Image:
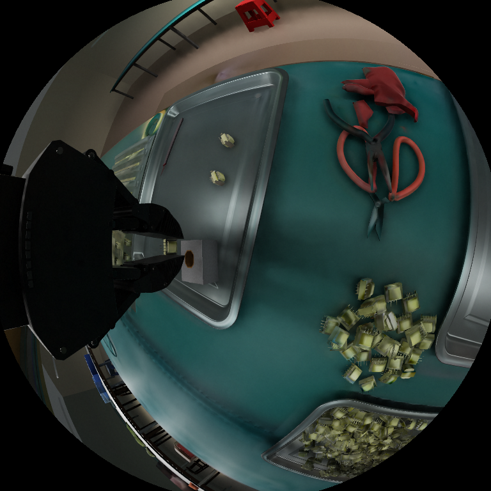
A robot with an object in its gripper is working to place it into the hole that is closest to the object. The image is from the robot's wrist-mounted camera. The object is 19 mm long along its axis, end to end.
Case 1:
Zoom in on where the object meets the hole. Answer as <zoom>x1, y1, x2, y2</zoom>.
<zoom>120, 200, 220, 300</zoom>
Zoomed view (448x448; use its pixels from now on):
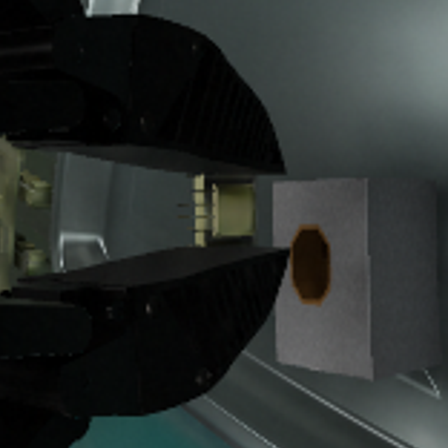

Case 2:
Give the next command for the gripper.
Tilt the object's back end 12 degrees toward the camera, pivoting on its leading end. Shift the object 14.8 mm down in the image and 5.0 mm away from the camera. Then slide it straight in.

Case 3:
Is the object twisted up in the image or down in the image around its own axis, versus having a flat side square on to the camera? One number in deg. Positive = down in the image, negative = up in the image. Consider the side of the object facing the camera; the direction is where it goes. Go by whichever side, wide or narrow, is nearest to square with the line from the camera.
0

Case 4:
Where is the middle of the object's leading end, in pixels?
[252, 210]

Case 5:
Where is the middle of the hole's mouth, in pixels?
[310, 265]

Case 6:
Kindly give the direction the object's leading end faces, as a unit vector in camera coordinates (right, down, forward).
[0.68, -0.01, 0.73]

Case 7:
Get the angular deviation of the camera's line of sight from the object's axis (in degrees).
65

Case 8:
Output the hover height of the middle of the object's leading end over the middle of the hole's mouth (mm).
22.9

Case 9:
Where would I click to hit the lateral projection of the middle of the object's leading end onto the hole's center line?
[243, 269]

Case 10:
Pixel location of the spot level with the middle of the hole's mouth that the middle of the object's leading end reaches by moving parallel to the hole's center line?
[319, 209]

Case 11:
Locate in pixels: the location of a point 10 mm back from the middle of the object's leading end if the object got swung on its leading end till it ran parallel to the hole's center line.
[220, 210]

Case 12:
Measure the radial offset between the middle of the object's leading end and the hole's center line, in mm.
15.7
